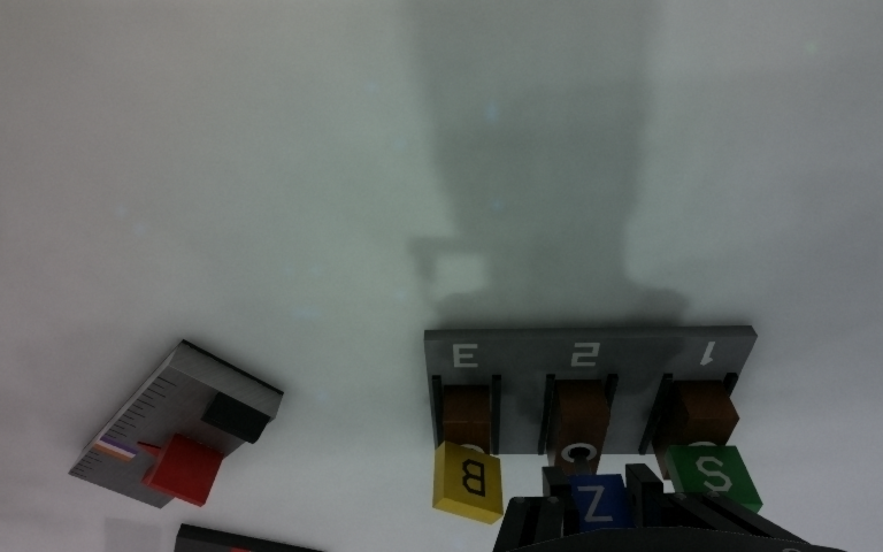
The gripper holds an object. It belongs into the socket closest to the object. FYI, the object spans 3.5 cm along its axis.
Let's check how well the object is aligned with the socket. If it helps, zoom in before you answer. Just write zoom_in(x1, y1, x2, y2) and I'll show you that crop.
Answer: zoom_in(520, 432, 640, 552)
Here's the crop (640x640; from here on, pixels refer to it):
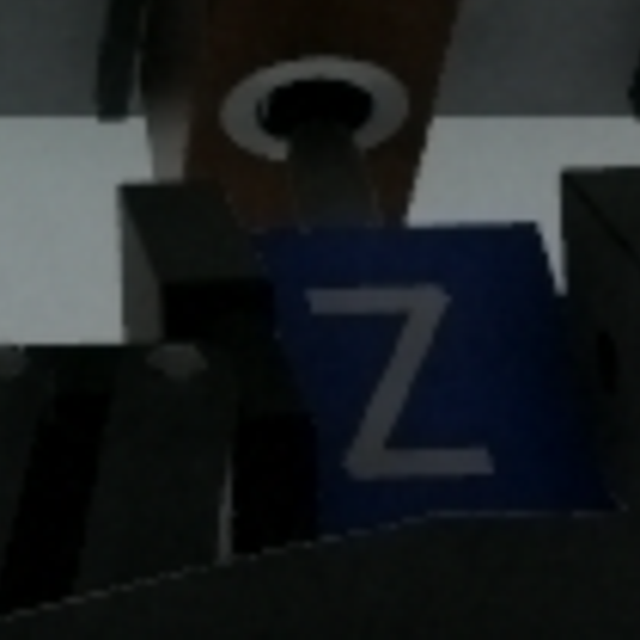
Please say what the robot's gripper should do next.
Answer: Swing the object's rear end 3° left and 4° away from the camera, pivoting on its leading end. Move the object 2.1 mm toward the camera. Then slide it straight in.
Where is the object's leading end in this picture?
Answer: [317, 132]
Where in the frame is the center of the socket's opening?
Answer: [314, 110]
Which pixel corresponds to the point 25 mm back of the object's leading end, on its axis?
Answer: [397, 444]
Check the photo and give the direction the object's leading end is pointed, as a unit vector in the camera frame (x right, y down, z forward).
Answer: [0.00, -0.56, 0.83]
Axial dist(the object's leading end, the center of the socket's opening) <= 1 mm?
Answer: yes
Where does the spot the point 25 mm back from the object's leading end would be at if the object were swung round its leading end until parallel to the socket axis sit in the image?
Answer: [380, 460]
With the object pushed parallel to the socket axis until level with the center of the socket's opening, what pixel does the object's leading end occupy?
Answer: [315, 125]
